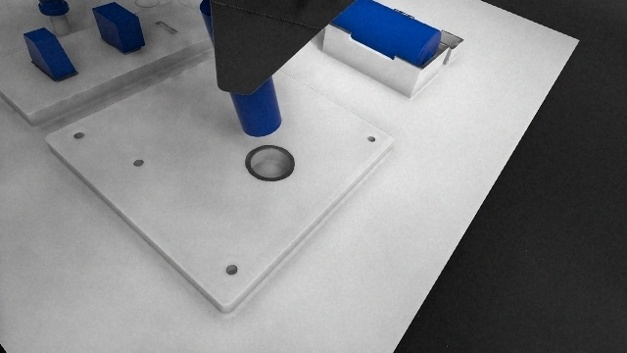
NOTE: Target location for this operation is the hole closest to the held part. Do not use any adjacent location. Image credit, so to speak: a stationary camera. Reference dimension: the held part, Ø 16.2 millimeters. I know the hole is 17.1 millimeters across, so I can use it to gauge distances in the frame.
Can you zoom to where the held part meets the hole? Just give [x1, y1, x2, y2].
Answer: [190, 70, 340, 220]
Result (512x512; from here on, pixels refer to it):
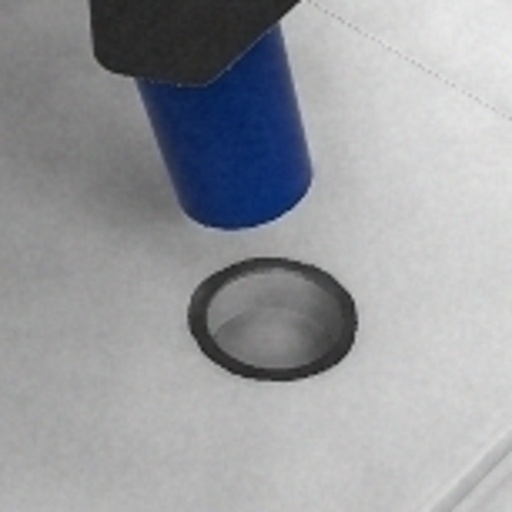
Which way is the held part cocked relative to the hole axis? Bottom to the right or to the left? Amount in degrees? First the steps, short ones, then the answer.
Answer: Bottom at (245, 182)
10 mm back along its center line: (226, 116)
If it were straight, that would be at (246, 113)
The difference has a component of 20.3 px to the left
At about 9.21 px/mm, that's 20.3 / 9.21 = 2.2 mm
Its upper end leans asin(2.2 / 10) = 13° that way, so its bottom points to the right
Final answer: right, 13 degrees
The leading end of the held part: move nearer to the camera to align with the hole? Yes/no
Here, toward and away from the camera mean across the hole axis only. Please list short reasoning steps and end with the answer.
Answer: Bottom at (245, 182), hole at (275, 317)
Gap along the axis ≈ 18.5 mm
Pushed straight in, it lands at (242, 292)
Its miss has a component of 23.6 px further from the camera
Scale that way ≈ 5.79 px/mm
Offset = 23.6 / 5.79 = 4.1 mm
Final answer: yes
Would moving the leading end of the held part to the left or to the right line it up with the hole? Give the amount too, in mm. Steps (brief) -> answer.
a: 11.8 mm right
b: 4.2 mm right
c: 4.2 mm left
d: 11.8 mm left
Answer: Bottom at (245, 182), hole at (275, 317)
Gap along the axis ≈ 18.5 mm
Pushed straight in, it lands at (242, 292)
Its miss has a component of 33.5 px to the left
Scale that way ≈ 7.97 px/mm
Offset = 33.5 / 7.97 = 4.2 mm
Final answer: b
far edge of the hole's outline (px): (276, 268)
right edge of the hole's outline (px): (343, 319)
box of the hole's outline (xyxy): [206, 268, 342, 368]
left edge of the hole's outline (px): (205, 314)
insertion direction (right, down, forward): [-0.12, 0.64, 0.75]
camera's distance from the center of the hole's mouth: 15.7 cm
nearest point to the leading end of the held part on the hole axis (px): (280, 208)
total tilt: 13 degrees
